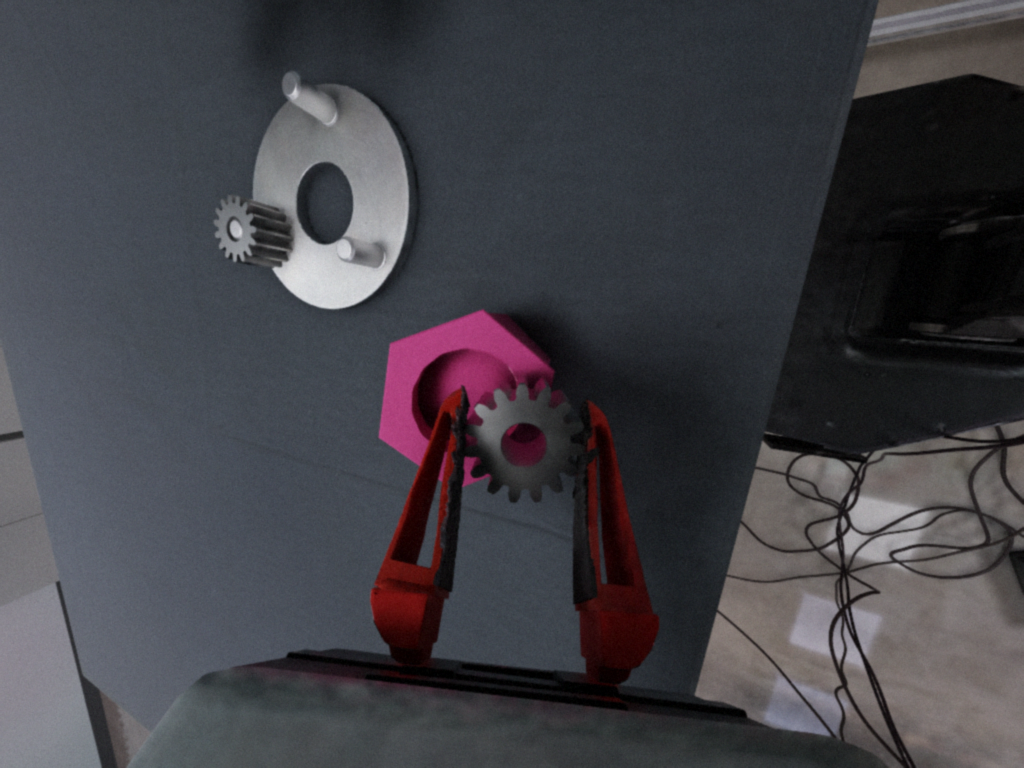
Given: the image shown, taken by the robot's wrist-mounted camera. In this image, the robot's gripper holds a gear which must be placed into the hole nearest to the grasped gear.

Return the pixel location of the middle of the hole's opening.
[468, 403]
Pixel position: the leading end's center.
[523, 425]
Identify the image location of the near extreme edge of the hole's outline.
[452, 350]
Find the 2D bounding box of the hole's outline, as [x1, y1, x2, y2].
[412, 349, 522, 456]
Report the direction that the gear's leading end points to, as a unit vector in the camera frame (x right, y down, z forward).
[0.03, -0.14, 0.99]
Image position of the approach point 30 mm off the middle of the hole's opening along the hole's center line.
[467, 424]
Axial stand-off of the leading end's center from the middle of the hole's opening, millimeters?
Hard to tell when looking along the axis: probably 0 to 12 mm. A look from the side would help.
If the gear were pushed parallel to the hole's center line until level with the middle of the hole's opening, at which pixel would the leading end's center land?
[520, 420]
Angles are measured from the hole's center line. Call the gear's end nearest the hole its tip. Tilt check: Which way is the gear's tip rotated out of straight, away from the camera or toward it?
The tip is rotated 4° away from the camera.
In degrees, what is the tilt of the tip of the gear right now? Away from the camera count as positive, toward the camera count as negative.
+4°
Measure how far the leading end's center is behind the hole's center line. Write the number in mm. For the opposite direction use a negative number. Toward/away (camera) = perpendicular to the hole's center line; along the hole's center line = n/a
+13.3
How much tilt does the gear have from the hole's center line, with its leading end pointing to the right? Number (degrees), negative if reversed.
+8
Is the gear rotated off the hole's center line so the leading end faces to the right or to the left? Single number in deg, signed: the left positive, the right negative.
-8
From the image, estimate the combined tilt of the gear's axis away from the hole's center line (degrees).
9 deg
